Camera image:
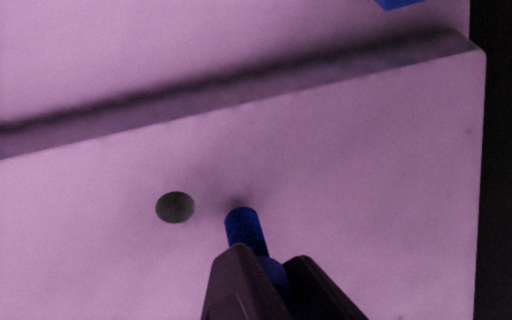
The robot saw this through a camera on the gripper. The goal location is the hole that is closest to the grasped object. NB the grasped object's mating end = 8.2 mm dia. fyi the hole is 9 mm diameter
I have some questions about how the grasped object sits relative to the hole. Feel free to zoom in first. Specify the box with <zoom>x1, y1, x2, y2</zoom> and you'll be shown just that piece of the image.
<zoom>80, 40, 360, 320</zoom>
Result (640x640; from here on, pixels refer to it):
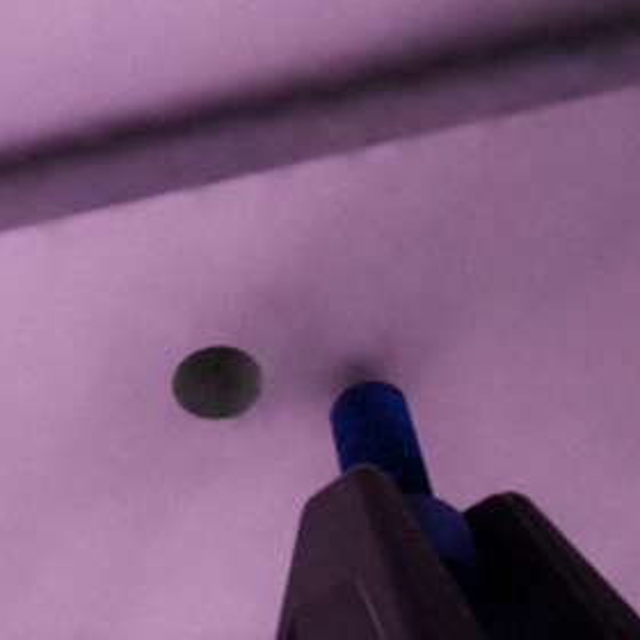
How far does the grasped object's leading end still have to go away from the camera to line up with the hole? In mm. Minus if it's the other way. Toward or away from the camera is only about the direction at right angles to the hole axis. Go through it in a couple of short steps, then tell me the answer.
Leading end at (368, 410), hole at (218, 384)
Gap along the axis ≈ 3.5 mm
Pushed straight in, it lands at (363, 390)
Its miss has a component of 30.8 px away from the camera
Scale that way ≈ 7.66 px/mm
Offset = 30.8 / 7.66 = 4.0 mm
=> -4.0
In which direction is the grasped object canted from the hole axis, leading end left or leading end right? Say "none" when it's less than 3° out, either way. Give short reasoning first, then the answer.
Leading end at (368, 410)
10 mm back along its center line: (382, 473)
If it were straight, that would be at (383, 473)
The difference has a component of 0.6 px left
At about 10.28 px/mm, that's 0.6 / 10.28 = 0.1 mm
Its tail end leans asin(0.1 / 10) = 1° that way, so its leading end points right
=> none
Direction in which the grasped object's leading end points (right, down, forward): [-0.16, -0.53, 0.83]
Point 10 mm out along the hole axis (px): (224, 446)
